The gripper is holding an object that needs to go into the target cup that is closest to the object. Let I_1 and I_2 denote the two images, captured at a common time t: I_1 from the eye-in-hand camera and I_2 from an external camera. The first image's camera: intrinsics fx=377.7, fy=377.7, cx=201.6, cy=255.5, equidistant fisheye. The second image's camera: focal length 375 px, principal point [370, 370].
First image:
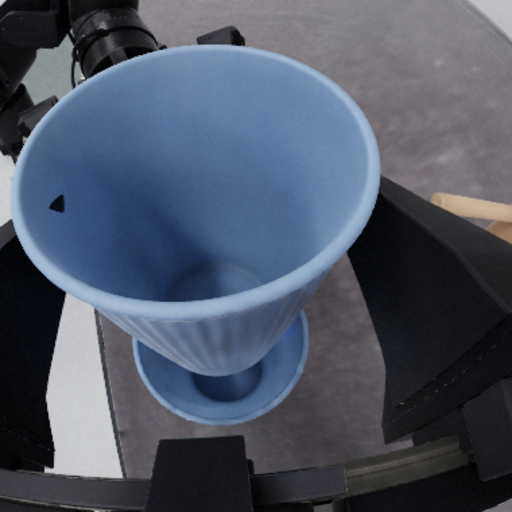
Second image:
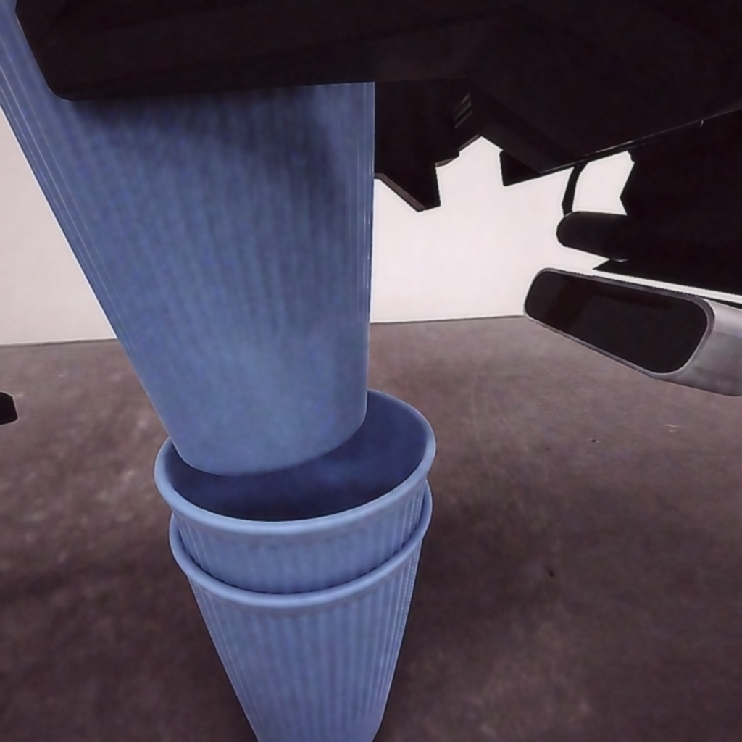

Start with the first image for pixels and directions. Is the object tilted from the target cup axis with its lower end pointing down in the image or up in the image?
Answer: down

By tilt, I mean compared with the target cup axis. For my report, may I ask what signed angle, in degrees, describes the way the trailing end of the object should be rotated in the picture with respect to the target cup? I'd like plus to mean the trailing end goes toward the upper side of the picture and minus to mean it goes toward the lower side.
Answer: -6°

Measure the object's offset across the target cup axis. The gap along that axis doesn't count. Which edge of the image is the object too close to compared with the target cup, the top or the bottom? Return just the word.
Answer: top

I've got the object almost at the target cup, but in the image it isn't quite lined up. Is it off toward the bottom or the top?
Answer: top

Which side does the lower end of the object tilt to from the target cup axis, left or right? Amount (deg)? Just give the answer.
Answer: 0 deg

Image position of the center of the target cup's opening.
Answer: [220, 335]

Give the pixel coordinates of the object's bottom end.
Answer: [217, 316]

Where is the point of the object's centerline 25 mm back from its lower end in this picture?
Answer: [213, 294]

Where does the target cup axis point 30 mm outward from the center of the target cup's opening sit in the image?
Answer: [216, 317]

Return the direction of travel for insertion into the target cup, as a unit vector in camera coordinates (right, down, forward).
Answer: [0.09, 0.42, 0.90]

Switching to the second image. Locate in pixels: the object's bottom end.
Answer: [276, 421]

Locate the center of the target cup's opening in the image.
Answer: [302, 432]

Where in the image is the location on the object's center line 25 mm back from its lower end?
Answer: [260, 344]

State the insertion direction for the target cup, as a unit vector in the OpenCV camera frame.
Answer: [0.00, 0.94, 0.35]

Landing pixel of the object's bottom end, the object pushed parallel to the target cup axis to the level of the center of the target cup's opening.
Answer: [278, 433]

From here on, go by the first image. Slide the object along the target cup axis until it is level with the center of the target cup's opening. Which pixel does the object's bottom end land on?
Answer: [218, 319]

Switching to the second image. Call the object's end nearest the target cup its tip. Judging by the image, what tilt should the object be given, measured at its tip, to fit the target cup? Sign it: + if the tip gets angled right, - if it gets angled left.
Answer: -6°

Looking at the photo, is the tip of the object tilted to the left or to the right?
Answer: To the right.
